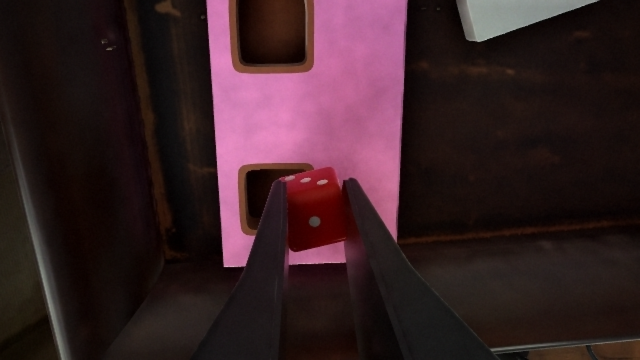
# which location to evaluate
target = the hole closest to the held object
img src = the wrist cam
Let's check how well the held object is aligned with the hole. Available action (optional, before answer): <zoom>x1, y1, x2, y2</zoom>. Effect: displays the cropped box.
<zoom>210, 80, 420, 290</zoom>
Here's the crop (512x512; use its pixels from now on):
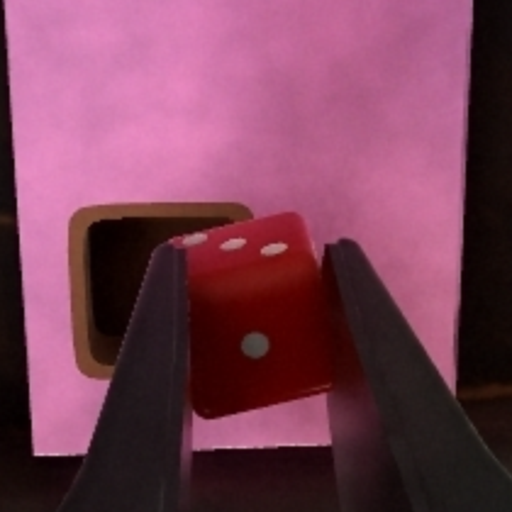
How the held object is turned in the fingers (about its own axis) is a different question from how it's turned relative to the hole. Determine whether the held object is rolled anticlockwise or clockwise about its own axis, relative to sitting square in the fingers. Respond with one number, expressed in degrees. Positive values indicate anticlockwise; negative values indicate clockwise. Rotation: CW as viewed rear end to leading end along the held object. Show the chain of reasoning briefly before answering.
Across its leading end, its midline runs from (177, 299) to (315, 267)
Square in the fingers, that would run from (175, 286) to (317, 280)
So it's rolled about 12° anticlockwise
So: 12
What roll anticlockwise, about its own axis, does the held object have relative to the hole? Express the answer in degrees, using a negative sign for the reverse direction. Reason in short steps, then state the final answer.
Across its leading end, its midline runs from (177, 299) to (315, 267)
Matched to the hole, that would run from (175, 285) to (317, 281)
So it's rolled about 13° anticlockwise
So: 13
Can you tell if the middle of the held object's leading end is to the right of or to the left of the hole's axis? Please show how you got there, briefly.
Leading end at (246, 283), hole at (164, 292)
Gap along the axis ≈ 10.0 mm
Pushed straight in, it lands at (240, 253)
Its miss has a component of 79.8 px to the right
Scale that way ≈ 9.02 px/mm
Offset = 79.8 / 9.02 = 8.8 mm
So: Right
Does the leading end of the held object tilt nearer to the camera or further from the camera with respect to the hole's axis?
Nearer
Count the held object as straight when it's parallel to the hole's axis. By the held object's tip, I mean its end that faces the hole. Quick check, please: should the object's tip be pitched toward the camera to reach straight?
No
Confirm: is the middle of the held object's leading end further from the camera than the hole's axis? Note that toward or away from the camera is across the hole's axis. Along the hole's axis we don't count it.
No
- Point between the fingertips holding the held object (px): (246, 260)
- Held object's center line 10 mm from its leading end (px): (252, 323)
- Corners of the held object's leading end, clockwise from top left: (160, 236), (300, 203), (329, 328), (194, 360)
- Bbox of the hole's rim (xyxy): [81, 215, 243, 367]
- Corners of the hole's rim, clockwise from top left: (81, 219), (241, 215), (243, 362), (89, 367)
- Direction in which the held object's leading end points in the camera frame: [-0.07, -0.35, 0.93]
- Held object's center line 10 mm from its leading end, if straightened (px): (253, 317)
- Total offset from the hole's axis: 9.6 mm
